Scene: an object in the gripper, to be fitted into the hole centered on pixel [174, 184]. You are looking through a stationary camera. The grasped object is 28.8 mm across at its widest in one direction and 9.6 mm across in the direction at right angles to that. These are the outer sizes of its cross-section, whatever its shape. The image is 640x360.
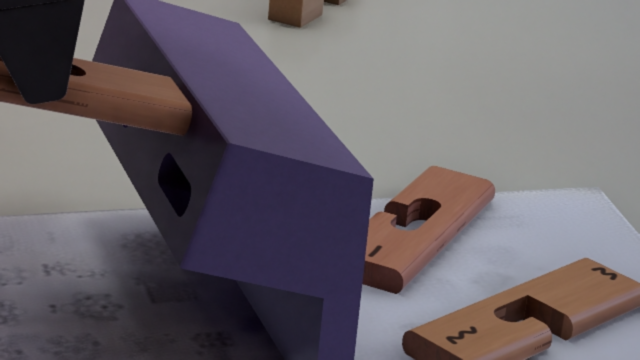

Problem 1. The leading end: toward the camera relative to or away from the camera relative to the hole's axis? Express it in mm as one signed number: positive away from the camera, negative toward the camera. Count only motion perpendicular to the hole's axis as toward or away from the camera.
9.5
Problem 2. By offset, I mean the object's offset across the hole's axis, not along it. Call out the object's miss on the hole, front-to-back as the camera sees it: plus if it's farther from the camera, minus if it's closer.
+9.5 mm
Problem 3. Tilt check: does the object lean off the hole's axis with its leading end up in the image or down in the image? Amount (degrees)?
up, 3°
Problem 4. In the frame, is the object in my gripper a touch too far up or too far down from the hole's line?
up
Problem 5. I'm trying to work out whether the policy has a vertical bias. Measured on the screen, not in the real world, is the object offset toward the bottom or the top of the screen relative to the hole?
Top
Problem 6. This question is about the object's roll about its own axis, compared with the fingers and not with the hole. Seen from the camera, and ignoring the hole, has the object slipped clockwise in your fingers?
No
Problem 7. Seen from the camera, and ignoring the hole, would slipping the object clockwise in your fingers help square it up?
Yes
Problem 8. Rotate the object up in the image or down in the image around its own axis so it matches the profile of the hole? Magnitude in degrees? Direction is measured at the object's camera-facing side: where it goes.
0°
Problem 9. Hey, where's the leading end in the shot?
[175, 105]
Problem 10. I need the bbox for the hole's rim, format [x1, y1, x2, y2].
[158, 152, 191, 216]
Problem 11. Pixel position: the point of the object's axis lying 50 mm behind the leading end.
[10, 73]
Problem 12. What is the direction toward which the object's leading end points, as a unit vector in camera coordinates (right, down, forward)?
[0.89, 0.16, 0.44]
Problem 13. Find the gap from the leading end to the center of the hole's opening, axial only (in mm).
1.5 mm
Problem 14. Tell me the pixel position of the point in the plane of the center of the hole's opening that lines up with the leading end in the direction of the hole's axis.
[180, 107]
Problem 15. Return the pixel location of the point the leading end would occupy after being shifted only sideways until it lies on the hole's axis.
[169, 183]
